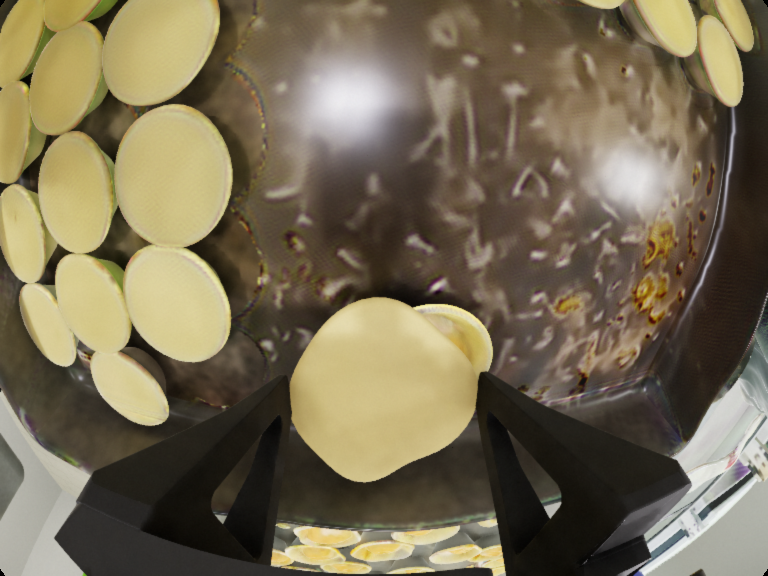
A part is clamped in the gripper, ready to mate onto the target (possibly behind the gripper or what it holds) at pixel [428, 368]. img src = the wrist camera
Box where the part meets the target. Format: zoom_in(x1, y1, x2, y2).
zoom_in(180, 216, 540, 576)
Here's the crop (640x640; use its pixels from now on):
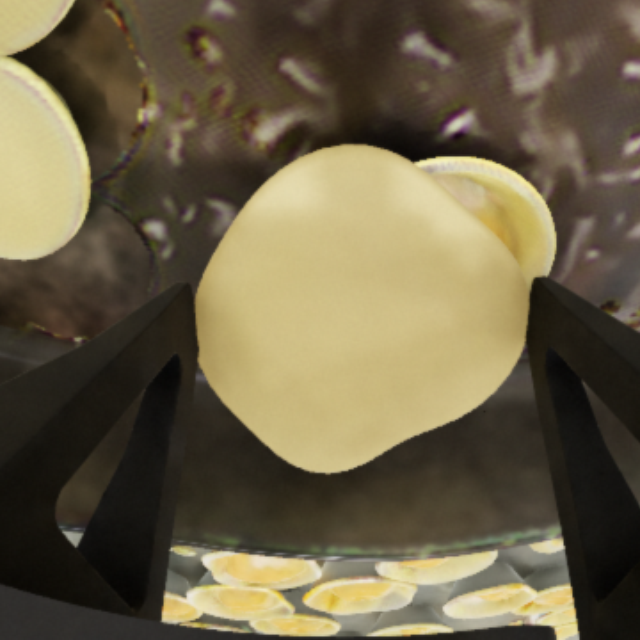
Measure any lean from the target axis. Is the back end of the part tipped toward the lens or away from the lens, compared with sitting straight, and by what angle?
Toward the lens, 11.4°
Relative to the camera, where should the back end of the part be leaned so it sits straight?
Away from the camera
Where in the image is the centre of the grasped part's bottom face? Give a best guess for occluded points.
[363, 308]
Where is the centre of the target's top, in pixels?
[441, 271]
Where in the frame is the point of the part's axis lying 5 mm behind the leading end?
[363, 321]
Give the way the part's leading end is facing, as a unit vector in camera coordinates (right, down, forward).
[-0.01, -0.24, 0.97]
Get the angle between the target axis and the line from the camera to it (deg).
40.4°
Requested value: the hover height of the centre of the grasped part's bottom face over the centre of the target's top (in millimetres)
10.4 mm
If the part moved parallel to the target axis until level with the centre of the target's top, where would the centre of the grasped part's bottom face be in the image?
[360, 276]
